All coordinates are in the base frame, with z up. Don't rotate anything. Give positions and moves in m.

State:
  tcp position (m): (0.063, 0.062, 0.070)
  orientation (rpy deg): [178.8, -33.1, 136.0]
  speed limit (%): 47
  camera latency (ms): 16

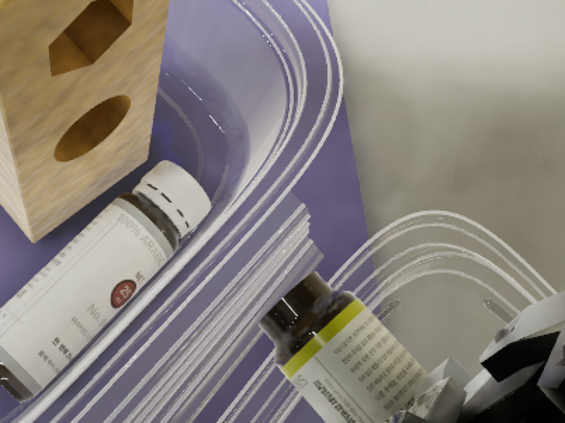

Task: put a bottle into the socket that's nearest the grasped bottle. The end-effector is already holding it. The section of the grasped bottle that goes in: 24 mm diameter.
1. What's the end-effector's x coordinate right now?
0.063 m
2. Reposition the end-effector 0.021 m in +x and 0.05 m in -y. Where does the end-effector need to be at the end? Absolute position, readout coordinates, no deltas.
(0.084, 0.012, 0.070)
